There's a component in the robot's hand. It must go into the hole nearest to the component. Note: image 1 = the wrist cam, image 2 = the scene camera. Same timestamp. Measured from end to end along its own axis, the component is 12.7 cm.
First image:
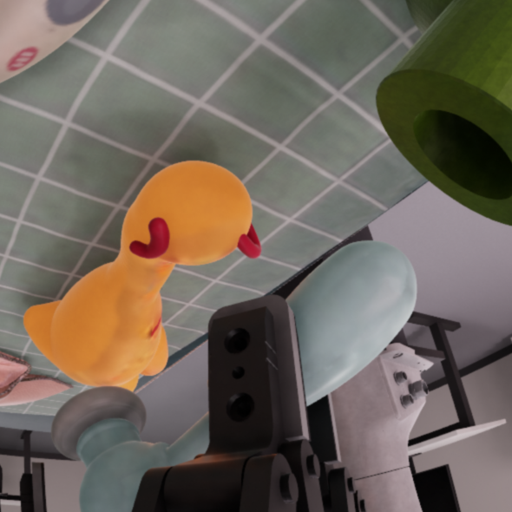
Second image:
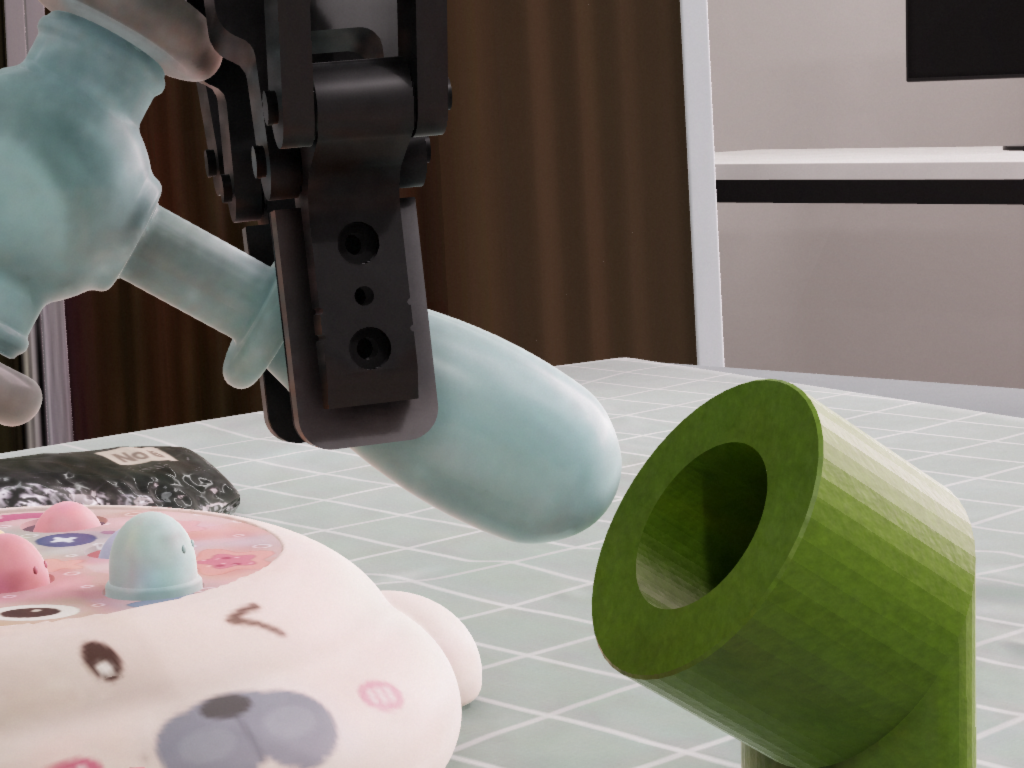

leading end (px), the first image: [401, 256]
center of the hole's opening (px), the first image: [464, 157]
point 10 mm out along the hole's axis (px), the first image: [445, 183]
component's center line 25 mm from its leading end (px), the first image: [345, 313]
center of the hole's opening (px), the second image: [700, 524]
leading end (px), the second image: [609, 499]
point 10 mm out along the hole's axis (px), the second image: [659, 499]
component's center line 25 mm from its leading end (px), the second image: [482, 430]
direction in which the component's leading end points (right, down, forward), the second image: [0.86, 0.47, 0.21]
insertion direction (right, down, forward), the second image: [0.77, 0.48, 0.42]
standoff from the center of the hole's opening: 29.5 mm
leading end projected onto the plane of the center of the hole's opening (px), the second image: [735, 576]
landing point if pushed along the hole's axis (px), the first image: [453, 184]
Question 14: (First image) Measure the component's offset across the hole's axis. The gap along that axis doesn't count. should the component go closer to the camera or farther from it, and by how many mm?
closer to the camera, 20.0 mm
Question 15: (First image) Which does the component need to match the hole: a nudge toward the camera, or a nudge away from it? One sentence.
It needs a nudge toward the camera.
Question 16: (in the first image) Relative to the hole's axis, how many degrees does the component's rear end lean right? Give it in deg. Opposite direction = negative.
-7
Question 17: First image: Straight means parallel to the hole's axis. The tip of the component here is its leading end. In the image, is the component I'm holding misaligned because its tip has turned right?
Yes
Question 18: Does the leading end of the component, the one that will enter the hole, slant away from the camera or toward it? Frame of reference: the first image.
away
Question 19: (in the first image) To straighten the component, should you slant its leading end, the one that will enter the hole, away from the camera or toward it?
toward
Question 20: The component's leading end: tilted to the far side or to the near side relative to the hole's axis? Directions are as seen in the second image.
near side
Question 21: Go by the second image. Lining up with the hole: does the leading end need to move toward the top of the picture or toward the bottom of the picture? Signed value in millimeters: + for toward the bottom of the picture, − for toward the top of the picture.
-4.6
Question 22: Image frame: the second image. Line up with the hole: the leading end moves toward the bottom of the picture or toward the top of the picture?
up
